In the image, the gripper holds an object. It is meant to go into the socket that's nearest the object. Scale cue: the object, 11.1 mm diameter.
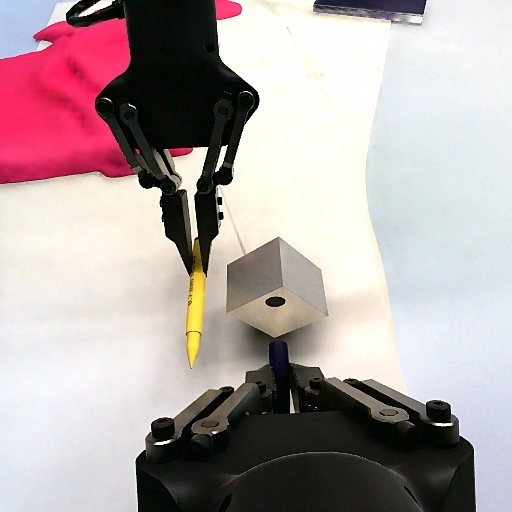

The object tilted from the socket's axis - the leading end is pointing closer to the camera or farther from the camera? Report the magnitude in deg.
closer, 8 degrees

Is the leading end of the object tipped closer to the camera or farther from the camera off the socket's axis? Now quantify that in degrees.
closer, 8 degrees

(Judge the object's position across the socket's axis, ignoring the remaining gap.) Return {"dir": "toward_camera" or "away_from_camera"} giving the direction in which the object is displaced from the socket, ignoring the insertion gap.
{"dir": "away_from_camera"}

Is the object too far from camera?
Yes
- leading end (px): [277, 343]
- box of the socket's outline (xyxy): [265, 296, 285, 307]
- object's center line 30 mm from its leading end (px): [281, 399]
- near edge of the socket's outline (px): [275, 296]
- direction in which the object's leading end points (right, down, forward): [-0.04, -0.87, 0.49]
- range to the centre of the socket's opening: 23.9 cm
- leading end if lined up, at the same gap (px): [278, 341]
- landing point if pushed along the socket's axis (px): [275, 304]
